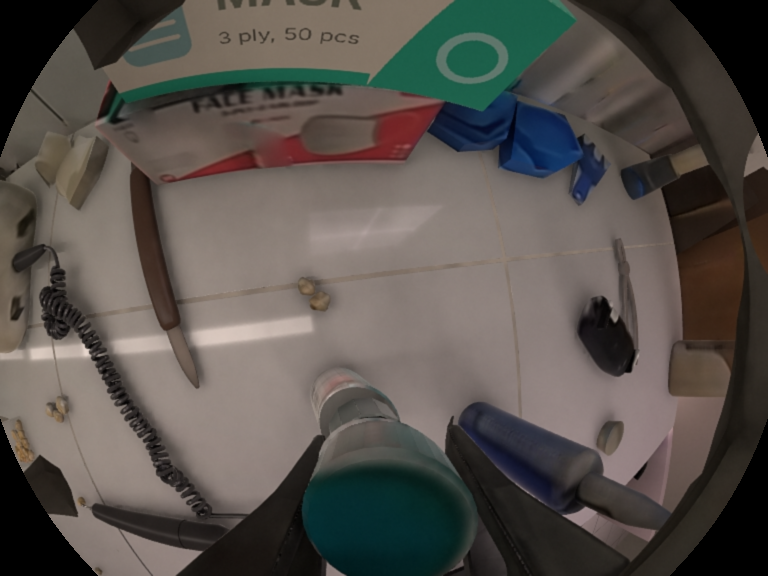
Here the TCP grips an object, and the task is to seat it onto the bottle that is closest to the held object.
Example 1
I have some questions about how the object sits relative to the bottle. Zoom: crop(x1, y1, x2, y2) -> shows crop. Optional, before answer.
crop(250, 320, 470, 540)
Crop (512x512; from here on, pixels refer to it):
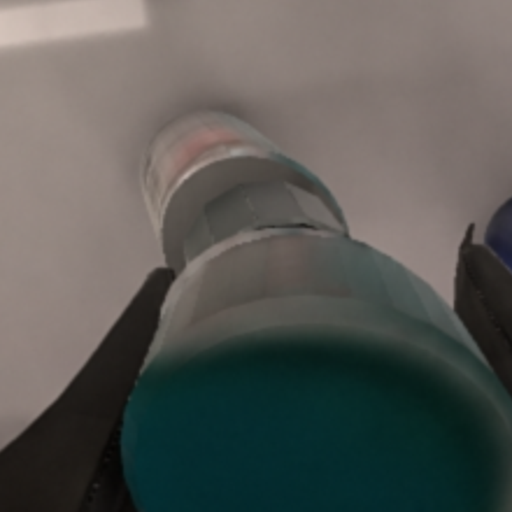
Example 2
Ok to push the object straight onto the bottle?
Not yet. Swing the object's tail end 12° right and 11° farther from the camera, pivoting on its leading end. Shift the object 1 mm right and 6 mm farther from the camera. Then push it straight on.
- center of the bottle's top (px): (284, 299)
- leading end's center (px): (314, 387)
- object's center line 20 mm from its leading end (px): (309, 485)
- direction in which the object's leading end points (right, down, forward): [0.03, 0.19, 0.98]
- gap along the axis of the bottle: 33 mm
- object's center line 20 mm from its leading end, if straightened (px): (366, 495)
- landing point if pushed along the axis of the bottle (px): (265, 276)
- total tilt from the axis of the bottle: 16°
